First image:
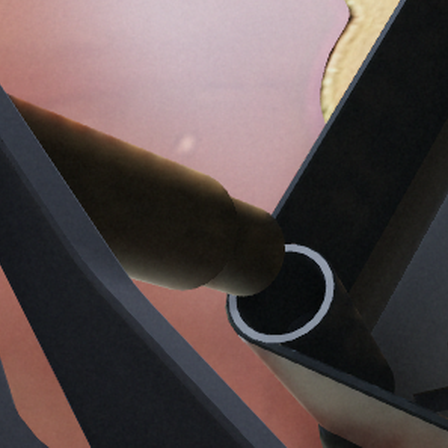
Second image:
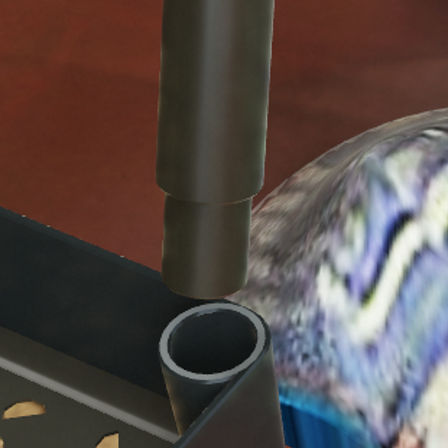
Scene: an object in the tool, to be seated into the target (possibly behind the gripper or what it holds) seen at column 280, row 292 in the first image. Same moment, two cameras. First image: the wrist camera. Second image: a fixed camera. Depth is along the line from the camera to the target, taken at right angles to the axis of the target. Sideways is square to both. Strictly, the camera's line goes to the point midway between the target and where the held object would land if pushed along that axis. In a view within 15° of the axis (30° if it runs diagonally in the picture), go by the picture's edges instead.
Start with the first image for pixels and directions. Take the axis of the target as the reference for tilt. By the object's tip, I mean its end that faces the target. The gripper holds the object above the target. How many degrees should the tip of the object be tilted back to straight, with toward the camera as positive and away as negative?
+12°

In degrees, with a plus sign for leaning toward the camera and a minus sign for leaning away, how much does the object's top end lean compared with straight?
+12°

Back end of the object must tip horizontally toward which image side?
Right

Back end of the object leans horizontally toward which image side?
Left
